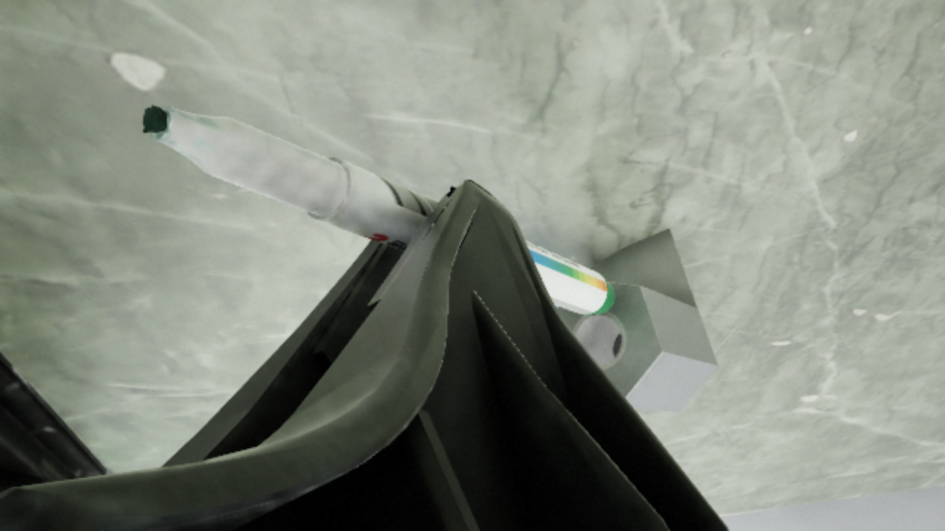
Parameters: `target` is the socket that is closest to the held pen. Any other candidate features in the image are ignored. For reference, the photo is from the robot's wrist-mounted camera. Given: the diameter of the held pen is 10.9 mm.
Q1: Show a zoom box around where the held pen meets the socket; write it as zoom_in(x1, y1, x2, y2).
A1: zoom_in(470, 210, 700, 440)
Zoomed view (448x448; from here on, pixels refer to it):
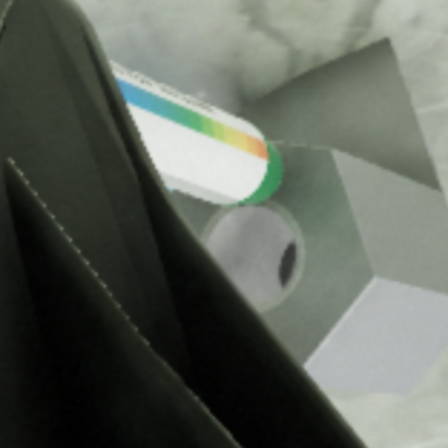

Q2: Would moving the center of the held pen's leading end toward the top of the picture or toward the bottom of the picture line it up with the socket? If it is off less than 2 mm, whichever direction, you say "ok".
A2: down

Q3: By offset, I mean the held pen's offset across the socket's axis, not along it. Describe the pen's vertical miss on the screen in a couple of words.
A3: Too far up

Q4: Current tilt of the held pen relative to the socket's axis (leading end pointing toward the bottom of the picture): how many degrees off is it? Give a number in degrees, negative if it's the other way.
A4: 1

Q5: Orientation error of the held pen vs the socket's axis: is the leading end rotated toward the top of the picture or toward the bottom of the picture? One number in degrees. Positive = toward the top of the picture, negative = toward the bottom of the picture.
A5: -1
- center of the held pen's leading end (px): [252, 171]
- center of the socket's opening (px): [250, 254]
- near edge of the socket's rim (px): [294, 268]
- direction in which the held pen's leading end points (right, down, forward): [0.54, 0.20, 0.82]
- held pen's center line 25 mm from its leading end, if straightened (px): [158, 139]
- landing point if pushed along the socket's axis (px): [260, 173]
